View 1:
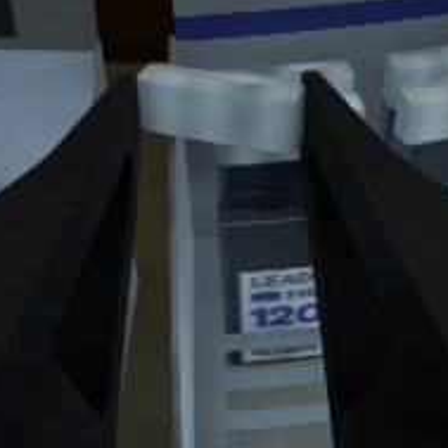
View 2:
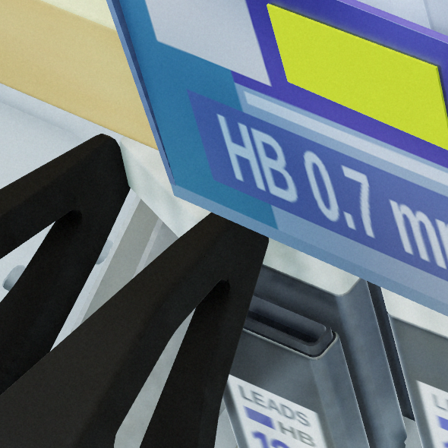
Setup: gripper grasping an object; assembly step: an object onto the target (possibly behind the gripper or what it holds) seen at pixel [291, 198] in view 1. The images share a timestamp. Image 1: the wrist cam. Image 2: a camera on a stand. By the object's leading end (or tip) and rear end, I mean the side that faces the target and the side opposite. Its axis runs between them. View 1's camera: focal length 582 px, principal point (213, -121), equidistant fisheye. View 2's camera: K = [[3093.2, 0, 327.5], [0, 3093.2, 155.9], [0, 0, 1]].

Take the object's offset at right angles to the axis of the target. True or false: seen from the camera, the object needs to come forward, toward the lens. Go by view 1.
False
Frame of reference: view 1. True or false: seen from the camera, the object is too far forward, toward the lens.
True
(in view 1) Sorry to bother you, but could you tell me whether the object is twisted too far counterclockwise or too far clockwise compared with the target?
Clockwise
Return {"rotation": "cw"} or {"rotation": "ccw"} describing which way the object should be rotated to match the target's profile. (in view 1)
{"rotation": "ccw"}
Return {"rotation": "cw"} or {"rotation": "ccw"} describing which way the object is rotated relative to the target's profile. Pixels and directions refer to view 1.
{"rotation": "cw"}
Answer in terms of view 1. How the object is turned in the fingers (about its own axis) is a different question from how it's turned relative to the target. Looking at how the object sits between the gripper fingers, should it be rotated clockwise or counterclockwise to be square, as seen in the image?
Counterclockwise
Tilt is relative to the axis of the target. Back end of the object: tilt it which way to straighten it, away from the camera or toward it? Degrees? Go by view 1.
Toward the camera, 4°
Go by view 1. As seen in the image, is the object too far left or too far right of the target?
Too far left
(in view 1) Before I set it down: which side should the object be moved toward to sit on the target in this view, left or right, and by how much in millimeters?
Right, 14.5 millimeters
